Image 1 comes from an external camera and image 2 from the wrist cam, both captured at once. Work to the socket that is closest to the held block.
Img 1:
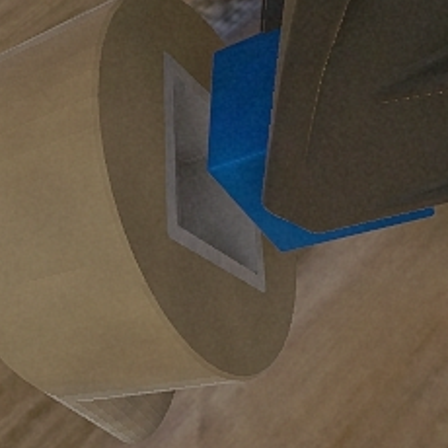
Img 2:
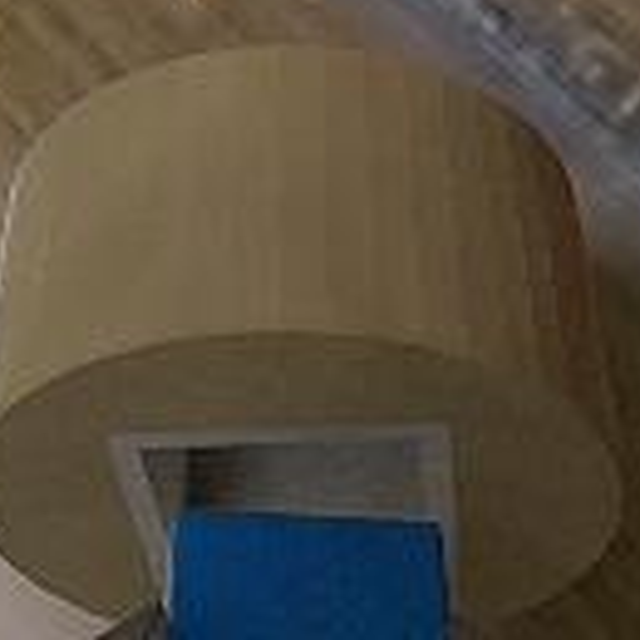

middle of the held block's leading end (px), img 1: (246, 153)
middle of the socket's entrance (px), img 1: (217, 177)
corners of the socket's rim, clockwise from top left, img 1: (172, 71), (247, 140), (258, 275), (176, 224)
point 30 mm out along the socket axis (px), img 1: (390, 125)
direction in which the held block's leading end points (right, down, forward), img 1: [-0.83, 0.26, 0.50]
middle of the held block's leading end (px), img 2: (295, 573)
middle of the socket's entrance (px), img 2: (292, 511)
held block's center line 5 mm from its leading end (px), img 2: (295, 630)
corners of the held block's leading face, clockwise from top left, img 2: (174, 504), (442, 518), (403, 636), (161, 624)
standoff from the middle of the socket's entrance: 7 mm
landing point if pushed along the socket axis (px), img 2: (295, 495)
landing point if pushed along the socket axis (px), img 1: (206, 165)
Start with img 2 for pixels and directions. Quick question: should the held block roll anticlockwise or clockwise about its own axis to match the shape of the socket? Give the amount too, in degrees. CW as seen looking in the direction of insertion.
anticlockwise, 12 degrees
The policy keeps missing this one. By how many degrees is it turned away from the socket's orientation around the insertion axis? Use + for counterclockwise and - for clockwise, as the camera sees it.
-12°
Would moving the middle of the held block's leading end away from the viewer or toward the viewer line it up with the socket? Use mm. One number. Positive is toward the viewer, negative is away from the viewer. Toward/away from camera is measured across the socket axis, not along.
-4
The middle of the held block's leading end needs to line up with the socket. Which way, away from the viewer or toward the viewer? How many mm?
away, 4 mm
